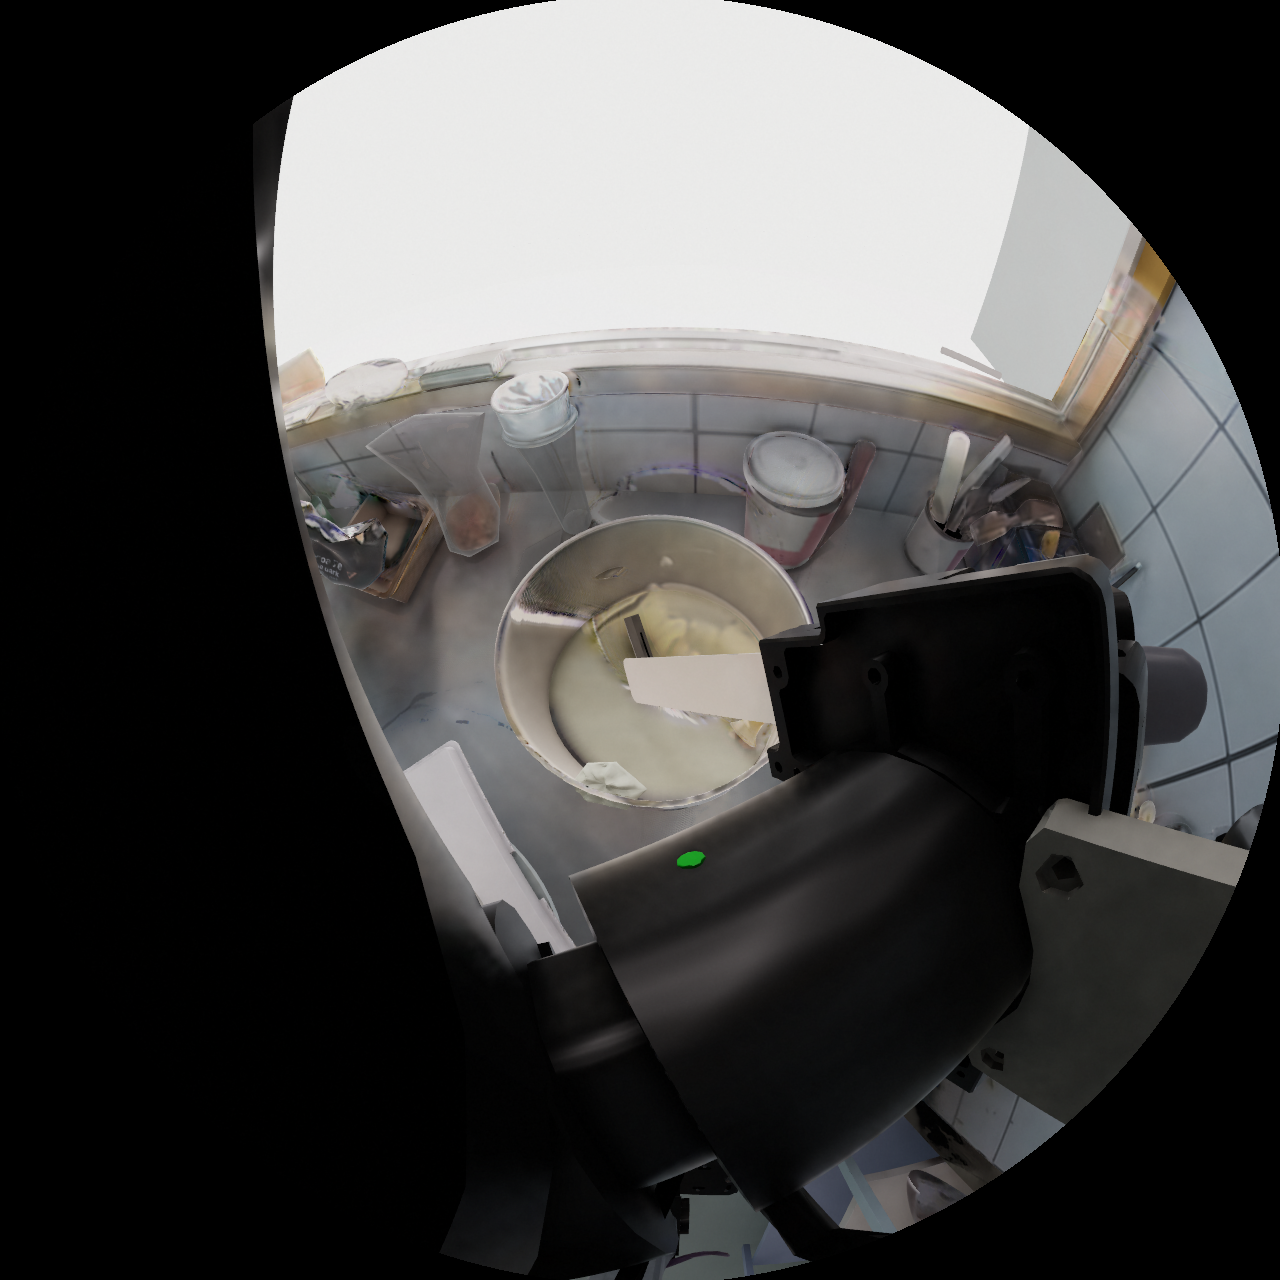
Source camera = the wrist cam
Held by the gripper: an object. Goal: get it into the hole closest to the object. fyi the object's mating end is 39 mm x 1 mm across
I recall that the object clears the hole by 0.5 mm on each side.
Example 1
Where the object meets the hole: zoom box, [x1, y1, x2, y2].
[580, 570, 770, 760]
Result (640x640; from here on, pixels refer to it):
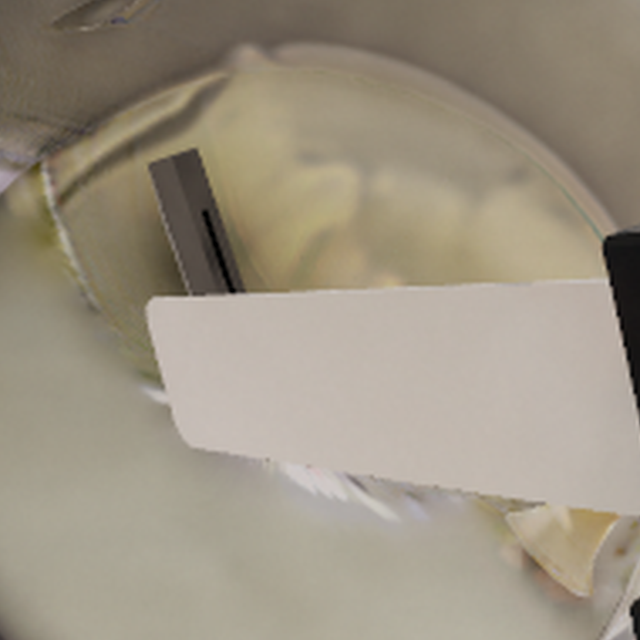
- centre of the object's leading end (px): (162, 371)
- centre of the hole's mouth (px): (228, 280)
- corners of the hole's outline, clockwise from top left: (201, 211), (207, 209), (255, 349), (249, 352)
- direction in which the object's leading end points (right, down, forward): [-0.44, 0.05, 0.90]
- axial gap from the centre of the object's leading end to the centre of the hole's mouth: 0.8 cm
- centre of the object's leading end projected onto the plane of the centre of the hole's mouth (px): (149, 372)
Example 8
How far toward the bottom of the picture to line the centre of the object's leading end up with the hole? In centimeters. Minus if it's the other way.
-2.2
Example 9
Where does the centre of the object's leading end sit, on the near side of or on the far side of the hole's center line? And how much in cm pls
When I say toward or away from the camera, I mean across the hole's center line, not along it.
2.5 cm to the near side
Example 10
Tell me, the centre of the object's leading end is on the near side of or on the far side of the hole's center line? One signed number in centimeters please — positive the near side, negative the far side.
+2.5
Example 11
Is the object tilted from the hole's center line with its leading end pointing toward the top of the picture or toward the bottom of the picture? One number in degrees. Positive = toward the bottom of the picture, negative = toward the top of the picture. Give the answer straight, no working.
-3
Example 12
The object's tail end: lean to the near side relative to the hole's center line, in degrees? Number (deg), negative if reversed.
0
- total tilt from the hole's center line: 3 degrees
